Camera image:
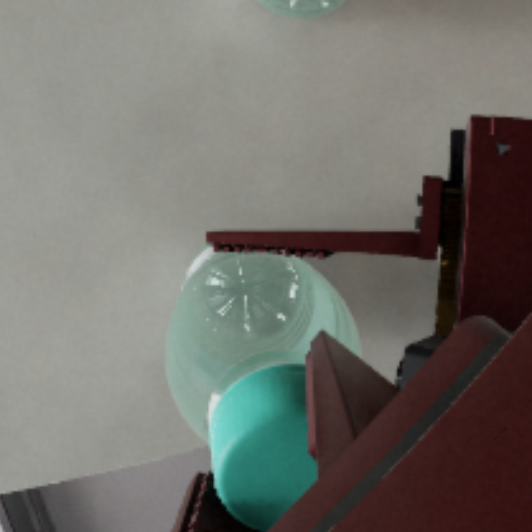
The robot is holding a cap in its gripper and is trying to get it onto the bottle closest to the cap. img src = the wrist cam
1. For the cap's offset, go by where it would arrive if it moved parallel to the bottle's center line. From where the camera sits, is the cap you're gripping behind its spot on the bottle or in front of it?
In front

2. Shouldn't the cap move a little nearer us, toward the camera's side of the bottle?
No

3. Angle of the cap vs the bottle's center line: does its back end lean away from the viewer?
Yes
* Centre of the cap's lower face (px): (286, 430)
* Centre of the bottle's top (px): (279, 419)
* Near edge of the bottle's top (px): (260, 353)
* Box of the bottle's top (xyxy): [208, 351, 348, 482]
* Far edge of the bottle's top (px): (296, 480)
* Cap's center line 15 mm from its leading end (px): (296, 471)
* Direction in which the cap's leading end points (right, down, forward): [-0.12, -0.37, 0.92]
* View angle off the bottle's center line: 22°
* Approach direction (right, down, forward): [-0.10, -0.19, 0.98]
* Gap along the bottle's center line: 11.6 mm
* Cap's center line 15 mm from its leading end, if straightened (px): (294, 459)
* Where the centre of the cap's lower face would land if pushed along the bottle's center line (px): (280, 411)
